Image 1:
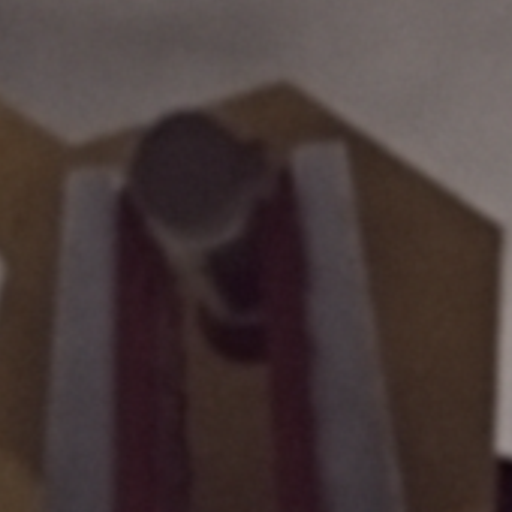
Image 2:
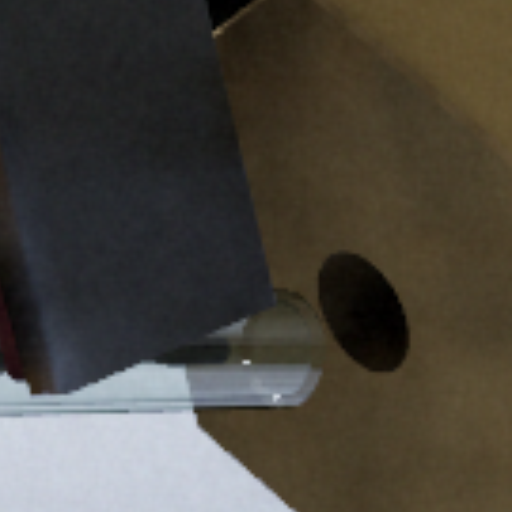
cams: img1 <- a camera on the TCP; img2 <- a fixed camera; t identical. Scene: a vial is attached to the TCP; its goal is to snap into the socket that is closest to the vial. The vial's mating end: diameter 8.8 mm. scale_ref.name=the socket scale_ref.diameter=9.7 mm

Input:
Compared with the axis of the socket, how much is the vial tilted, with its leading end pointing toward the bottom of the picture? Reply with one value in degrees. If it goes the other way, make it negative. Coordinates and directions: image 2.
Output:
+19.0

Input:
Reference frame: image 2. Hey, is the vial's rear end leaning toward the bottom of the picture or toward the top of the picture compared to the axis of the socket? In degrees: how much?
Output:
19.0 degrees up

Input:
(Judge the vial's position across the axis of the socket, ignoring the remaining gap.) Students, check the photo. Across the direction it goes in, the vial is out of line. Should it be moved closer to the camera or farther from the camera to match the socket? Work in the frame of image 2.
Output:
Farther

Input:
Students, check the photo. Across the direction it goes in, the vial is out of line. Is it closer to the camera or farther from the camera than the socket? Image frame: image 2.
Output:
Closer

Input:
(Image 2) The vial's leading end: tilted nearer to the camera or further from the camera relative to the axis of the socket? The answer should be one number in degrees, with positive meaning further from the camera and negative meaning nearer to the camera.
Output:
+13.5

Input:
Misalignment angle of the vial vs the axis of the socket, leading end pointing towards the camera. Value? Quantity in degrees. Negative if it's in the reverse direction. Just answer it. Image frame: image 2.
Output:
-13.5
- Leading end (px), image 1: [243, 272]
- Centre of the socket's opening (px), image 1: [247, 313]
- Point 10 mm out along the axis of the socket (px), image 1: [251, 255]
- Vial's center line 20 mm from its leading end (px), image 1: [223, 235]
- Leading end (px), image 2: [288, 348]
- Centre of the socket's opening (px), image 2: [363, 312]
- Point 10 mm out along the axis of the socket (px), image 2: [264, 365]
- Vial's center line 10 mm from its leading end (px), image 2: [190, 350]
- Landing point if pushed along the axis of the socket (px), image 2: [366, 306]
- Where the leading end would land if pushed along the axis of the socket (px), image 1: [240, 318]

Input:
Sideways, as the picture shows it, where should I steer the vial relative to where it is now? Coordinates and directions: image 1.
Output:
Further right

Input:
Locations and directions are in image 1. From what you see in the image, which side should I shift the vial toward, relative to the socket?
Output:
The right

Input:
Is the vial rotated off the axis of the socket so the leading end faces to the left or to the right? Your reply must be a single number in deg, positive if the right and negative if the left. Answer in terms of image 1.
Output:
+5.1

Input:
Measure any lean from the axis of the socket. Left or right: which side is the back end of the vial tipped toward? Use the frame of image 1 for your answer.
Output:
Left
